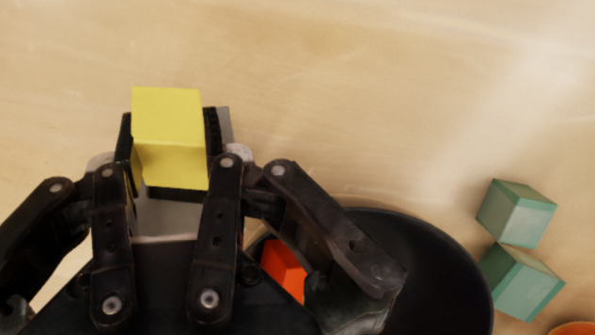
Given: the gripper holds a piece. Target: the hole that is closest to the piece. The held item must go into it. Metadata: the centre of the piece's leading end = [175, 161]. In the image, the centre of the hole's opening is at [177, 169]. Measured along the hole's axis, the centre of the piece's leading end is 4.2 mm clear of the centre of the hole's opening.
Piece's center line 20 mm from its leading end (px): [171, 139]
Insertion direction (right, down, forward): [0.01, 0.41, 0.91]
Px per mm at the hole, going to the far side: 1.8
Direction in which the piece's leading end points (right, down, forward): [0.05, 0.57, 0.82]
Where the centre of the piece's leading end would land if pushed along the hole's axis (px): [175, 164]
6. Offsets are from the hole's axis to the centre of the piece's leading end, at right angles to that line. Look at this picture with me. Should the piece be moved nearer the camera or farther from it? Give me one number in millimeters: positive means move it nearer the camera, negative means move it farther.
+3 mm
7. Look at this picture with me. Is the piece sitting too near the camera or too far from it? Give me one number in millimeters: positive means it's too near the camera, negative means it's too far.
-3 mm
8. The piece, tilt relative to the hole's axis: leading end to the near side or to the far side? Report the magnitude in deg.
11 degrees to the near side
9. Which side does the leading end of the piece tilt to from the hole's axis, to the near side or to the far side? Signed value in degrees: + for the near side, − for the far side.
11
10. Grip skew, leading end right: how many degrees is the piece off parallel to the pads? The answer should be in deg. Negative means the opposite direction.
0
